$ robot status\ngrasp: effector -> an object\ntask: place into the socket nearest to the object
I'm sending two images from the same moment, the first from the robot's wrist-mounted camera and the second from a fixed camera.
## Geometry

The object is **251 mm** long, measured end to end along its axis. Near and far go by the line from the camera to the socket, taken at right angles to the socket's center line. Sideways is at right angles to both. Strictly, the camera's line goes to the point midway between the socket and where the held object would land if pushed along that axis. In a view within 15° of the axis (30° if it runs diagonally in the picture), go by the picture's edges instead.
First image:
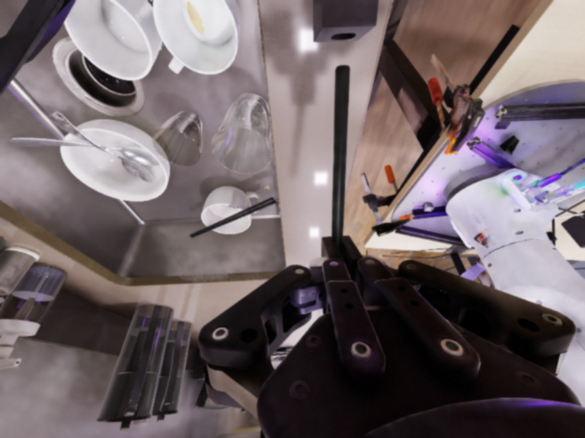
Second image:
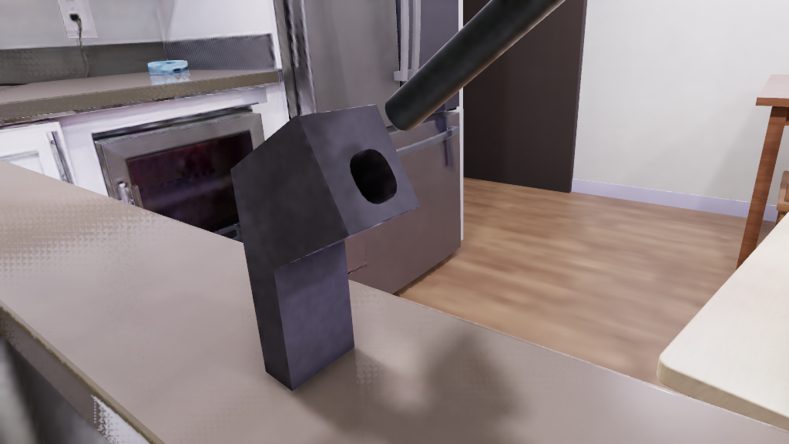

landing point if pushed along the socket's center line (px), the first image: (343, 32)
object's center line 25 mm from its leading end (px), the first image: (341, 117)
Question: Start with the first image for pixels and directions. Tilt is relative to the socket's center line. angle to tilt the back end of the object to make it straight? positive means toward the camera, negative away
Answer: -7°
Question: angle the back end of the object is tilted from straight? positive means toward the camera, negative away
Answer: +7°
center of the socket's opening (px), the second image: (374, 176)
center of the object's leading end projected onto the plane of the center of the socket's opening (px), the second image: (355, 145)
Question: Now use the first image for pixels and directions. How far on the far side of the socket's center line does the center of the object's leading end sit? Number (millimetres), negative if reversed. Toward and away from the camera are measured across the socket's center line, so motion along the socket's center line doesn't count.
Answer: -8.3
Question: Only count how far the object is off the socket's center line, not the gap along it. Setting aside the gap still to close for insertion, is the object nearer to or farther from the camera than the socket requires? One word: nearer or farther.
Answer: nearer
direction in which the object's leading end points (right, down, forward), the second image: [-0.60, 0.40, 0.70]
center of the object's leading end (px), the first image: (342, 66)
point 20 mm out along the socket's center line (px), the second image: (436, 141)
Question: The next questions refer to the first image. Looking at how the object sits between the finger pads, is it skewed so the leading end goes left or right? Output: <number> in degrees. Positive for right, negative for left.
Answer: 0
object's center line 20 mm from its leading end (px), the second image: (463, 58)
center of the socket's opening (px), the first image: (343, 36)
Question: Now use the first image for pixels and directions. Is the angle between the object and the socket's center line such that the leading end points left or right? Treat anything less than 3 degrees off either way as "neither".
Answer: neither
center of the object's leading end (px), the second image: (397, 117)
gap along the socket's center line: 14.6 mm
